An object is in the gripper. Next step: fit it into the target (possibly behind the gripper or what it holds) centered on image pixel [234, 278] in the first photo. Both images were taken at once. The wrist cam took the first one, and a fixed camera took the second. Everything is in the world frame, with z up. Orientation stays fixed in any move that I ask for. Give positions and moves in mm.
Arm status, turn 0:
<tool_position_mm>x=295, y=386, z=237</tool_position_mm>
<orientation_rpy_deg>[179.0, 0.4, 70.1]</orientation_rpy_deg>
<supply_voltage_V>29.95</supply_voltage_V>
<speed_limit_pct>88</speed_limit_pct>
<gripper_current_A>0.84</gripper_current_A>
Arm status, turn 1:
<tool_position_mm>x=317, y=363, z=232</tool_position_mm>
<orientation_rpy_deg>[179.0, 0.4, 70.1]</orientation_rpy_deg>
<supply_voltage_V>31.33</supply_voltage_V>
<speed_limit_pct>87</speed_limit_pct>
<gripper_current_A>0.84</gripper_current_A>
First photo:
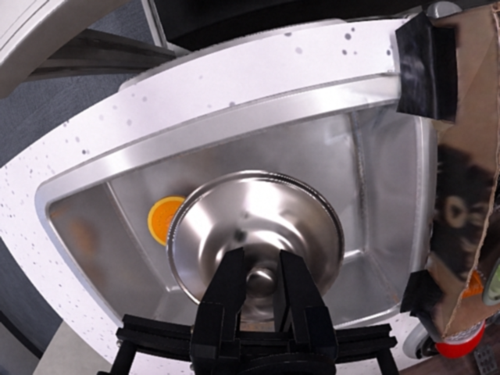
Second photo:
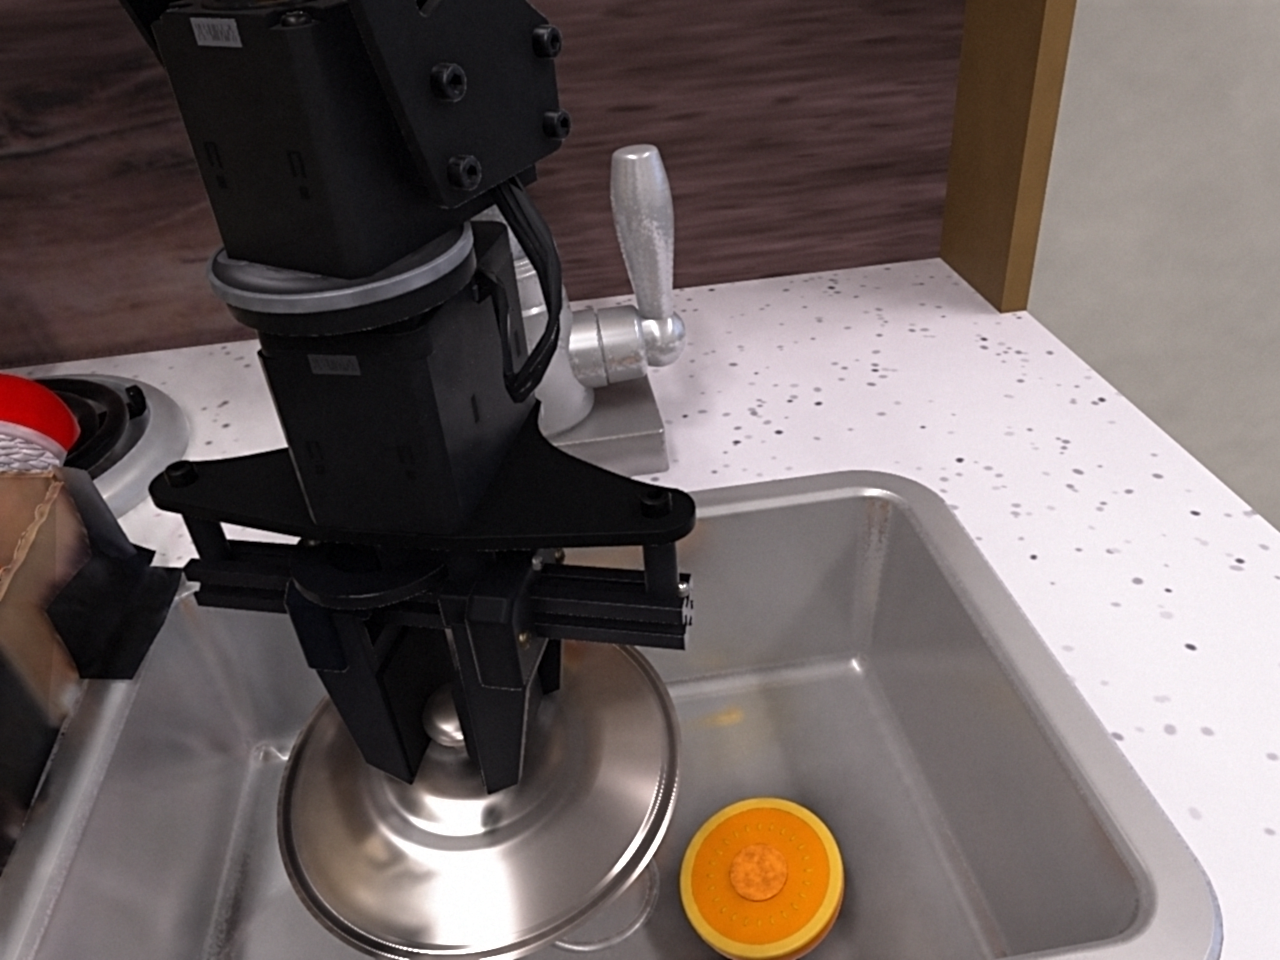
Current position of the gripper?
x=317, y=363, z=232
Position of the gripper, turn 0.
x=295, y=386, z=237
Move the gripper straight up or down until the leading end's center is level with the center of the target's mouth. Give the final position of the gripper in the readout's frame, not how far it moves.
x=317, y=363, z=223
